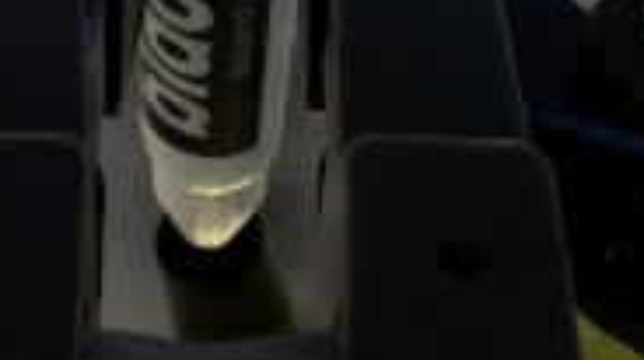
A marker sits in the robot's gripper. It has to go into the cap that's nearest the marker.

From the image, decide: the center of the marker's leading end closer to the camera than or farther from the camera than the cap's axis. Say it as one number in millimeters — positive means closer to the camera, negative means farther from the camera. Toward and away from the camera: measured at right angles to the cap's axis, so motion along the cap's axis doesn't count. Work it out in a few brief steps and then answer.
Leading end at (208, 219), cap at (208, 236)
Gap along the axis ≈ 6.5 mm
Pushed straight in, it lands at (216, 246)
Its miss has a component of 11.4 px closer to the camera
Scale that way ≈ 6.42 px/mm
Offset = 11.4 / 6.42 = 1.8 mm
Final answer: +1.8

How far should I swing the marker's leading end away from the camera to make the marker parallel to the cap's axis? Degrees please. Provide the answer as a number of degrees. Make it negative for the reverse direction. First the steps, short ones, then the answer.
Leading end at (208, 219)
30 mm back along its center line: (213, 87)
If it were straight, that would be at (166, 80)
The difference has a component of 18.0 px closer to the camera
At about 6.67 px/mm, that's 18.0 / 6.67 = 2.7 mm
Its rear end leans asin(2.7 / 30) = 5° that way, so its leading end points farther from the camera
Final answer: -5

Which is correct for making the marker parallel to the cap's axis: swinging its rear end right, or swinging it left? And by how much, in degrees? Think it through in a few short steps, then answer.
Leading end at (208, 219)
30 mm back along its center line: (213, 87)
If it were straight, that would be at (166, 80)
The difference has a component of 42.5 px right
At about 8.44 px/mm, that's 42.5 / 8.44 = 5.0 mm
Its rear end leans asin(5.0 / 30) = 10° that way, so its leading end points left
Final answer: 10° left
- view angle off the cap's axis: 33°
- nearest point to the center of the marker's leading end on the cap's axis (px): (200, 209)
